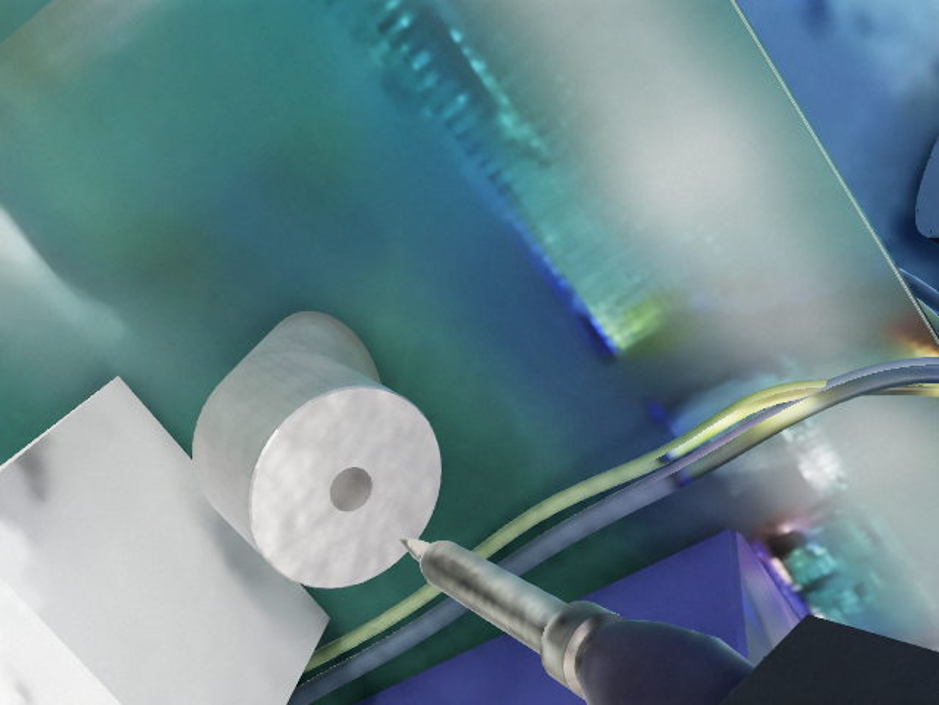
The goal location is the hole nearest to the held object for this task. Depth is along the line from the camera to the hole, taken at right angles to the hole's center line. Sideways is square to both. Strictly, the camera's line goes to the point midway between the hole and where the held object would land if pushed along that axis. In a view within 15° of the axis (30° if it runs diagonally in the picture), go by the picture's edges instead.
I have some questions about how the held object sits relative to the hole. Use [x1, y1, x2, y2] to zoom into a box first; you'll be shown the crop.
[260, 390, 480, 610]
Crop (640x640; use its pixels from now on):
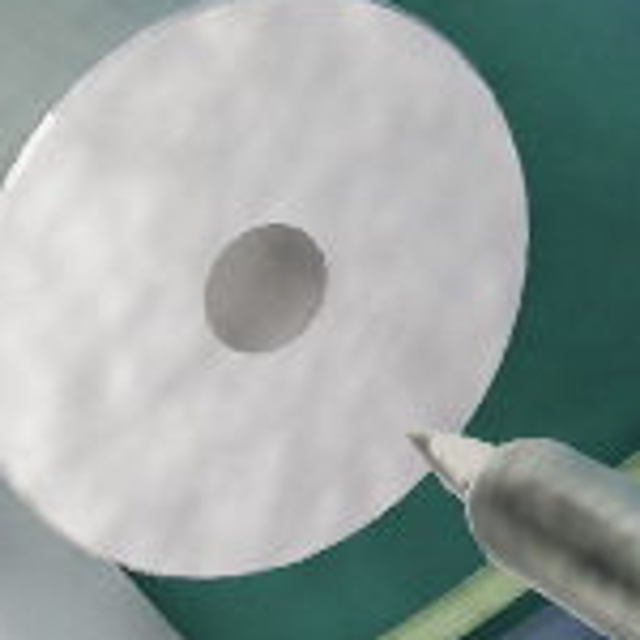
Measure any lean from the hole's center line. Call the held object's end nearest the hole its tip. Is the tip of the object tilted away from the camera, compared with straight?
Yes
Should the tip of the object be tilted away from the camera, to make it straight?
No
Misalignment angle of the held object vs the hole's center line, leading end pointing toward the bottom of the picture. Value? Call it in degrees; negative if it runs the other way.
3
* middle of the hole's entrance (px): (266, 288)
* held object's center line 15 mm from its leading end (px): (516, 496)
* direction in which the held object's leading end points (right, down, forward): [-0.49, -0.10, 0.87]
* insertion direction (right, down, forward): [-0.53, -0.22, 0.82]
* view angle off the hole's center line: 33 deg
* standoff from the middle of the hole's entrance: 26 mm
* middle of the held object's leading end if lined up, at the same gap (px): (433, 412)
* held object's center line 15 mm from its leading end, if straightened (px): (527, 521)
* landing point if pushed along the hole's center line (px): (247, 308)
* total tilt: 7 deg
